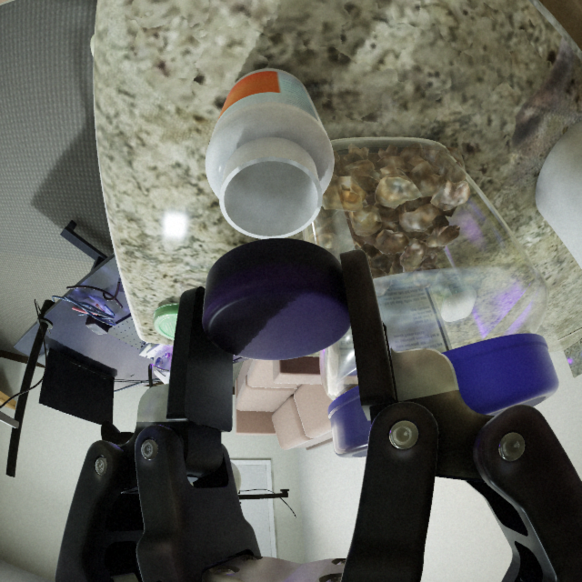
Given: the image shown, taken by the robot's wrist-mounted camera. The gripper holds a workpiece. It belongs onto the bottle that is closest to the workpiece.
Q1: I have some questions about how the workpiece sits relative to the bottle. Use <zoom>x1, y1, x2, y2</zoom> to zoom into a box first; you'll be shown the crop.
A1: <zoom>80, 70, 400, 390</zoom>
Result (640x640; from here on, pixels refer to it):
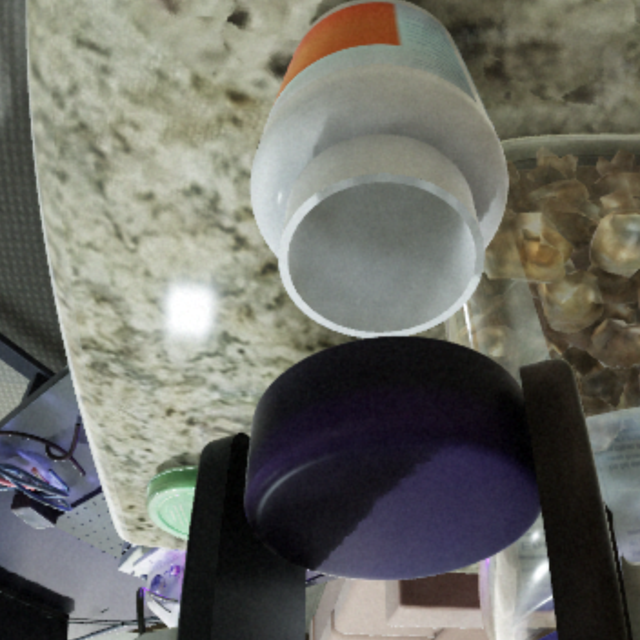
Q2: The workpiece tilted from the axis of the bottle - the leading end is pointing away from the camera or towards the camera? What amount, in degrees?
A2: 0.3° towards
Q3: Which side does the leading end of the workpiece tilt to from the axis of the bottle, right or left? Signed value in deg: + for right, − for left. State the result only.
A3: -1.5
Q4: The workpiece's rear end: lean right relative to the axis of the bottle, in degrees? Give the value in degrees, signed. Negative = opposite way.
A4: 1.5
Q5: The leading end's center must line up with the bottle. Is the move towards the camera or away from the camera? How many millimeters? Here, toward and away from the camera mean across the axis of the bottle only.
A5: 9.5 mm towards
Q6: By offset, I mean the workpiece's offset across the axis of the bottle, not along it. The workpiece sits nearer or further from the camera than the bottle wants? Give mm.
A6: Further, 9.5 mm.
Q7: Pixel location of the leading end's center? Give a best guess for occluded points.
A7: [391, 434]
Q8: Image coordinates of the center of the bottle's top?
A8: [381, 264]
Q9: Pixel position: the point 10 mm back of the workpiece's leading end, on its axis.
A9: [395, 493]
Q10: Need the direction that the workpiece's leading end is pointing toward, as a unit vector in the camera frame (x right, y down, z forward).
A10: [-0.09, -0.81, 0.59]
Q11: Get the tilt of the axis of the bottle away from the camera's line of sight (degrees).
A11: 36.4
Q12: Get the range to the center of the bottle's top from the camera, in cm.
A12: 9.9 cm
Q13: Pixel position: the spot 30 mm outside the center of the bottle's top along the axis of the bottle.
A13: [386, 403]
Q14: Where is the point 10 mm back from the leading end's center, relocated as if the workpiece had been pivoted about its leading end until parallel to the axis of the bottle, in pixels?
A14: [393, 493]
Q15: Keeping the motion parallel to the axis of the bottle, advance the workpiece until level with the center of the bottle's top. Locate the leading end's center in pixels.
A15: [386, 307]
